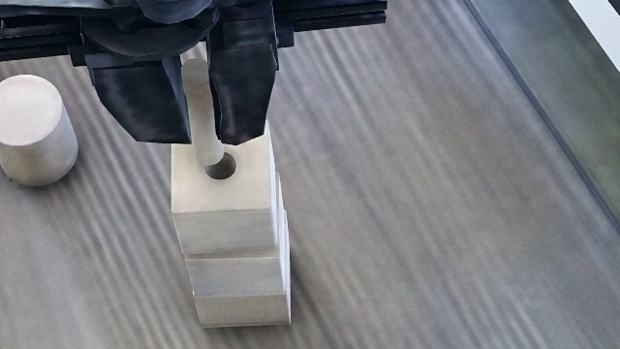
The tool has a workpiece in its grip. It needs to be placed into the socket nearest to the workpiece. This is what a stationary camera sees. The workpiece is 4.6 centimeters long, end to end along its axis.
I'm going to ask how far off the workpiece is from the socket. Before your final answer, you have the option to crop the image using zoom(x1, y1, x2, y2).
zoom(160, 60, 280, 180)
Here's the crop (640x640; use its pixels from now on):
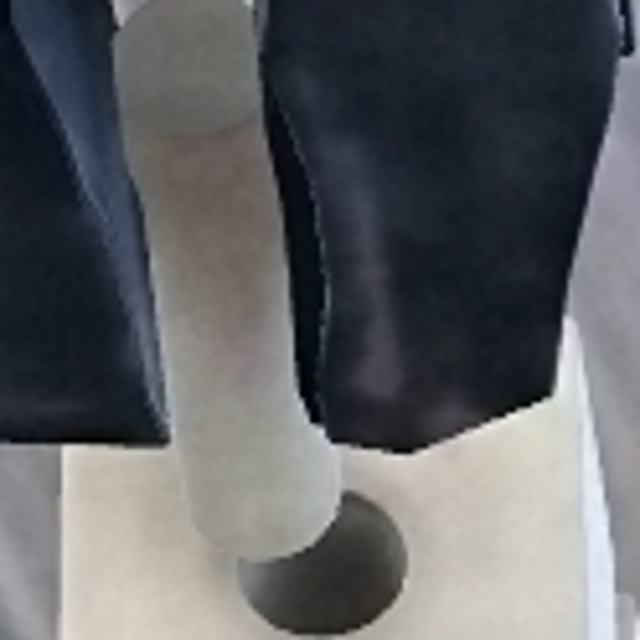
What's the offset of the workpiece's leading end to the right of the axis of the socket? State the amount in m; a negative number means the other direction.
-0.002
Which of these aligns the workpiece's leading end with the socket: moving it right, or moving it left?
right
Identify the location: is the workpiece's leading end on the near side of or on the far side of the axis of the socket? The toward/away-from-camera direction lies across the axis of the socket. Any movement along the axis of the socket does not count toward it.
far side
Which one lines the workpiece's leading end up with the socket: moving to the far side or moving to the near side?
near side
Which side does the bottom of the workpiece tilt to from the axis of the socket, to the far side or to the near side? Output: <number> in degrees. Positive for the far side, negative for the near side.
3
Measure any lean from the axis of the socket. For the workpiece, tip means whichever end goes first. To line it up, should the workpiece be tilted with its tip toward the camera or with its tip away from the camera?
Tilt it 3° with its tip toward the camera.
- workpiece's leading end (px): (263, 493)
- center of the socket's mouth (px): (320, 562)
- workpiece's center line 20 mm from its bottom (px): (234, 318)
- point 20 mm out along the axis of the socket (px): (284, 373)
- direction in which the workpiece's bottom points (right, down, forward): [0.01, 0.44, 0.90]
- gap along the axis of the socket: 0.004 m
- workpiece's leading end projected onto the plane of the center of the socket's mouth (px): (271, 530)
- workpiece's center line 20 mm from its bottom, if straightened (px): (224, 300)
